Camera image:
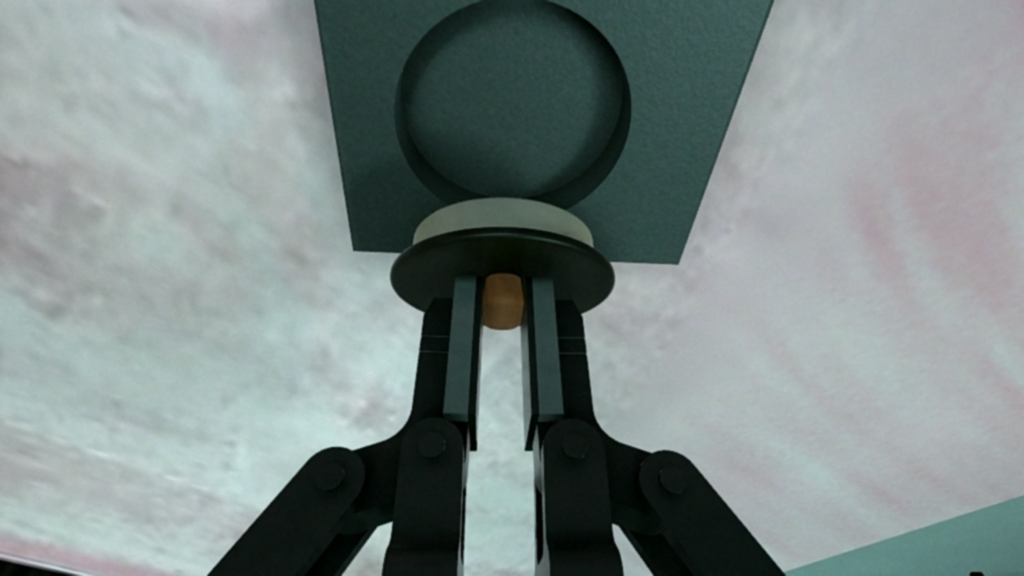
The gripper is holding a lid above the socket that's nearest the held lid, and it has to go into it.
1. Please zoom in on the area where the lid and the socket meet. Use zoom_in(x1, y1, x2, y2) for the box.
zoom_in(290, 0, 770, 480)
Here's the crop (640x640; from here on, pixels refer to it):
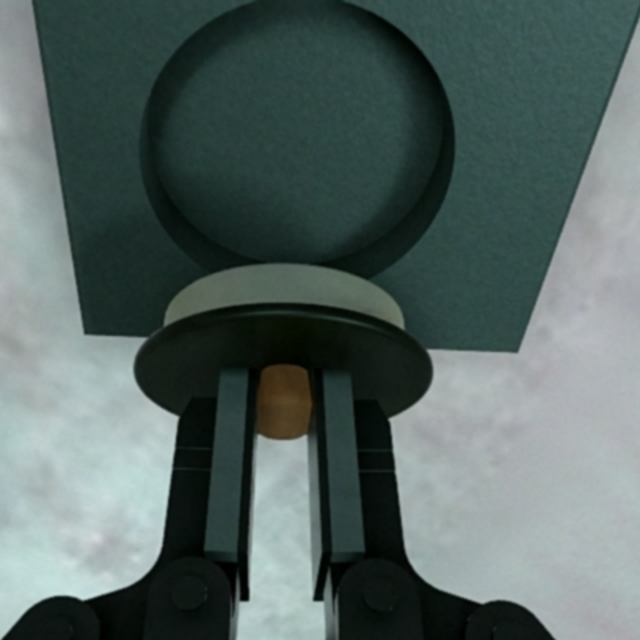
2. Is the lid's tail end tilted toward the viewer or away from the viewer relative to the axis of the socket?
Away
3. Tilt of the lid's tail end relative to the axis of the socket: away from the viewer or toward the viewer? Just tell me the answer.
Away
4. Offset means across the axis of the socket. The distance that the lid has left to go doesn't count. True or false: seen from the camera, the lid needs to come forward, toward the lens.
True
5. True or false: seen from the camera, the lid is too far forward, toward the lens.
False
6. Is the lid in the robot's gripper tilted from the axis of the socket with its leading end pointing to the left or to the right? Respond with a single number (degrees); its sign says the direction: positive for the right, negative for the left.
2
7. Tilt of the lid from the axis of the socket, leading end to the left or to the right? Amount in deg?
2 degrees right
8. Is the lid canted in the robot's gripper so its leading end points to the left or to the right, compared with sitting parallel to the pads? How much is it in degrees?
0 degrees
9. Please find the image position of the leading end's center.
(284, 326)
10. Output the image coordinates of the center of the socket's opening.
(297, 167)
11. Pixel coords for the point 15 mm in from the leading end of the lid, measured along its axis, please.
(283, 393)
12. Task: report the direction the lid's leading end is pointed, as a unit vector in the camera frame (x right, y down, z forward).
[0.00, -0.92, 0.40]
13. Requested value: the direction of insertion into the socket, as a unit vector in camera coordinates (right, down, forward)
[-0.02, -0.67, 0.74]
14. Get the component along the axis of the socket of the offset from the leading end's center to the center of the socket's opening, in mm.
13.2
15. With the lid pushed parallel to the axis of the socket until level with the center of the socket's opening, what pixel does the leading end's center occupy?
(283, 290)
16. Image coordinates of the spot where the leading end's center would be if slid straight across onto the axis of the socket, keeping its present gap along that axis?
(299, 200)
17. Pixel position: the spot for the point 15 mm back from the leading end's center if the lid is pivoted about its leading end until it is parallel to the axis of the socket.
(285, 374)
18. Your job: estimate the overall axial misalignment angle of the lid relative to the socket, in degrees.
24
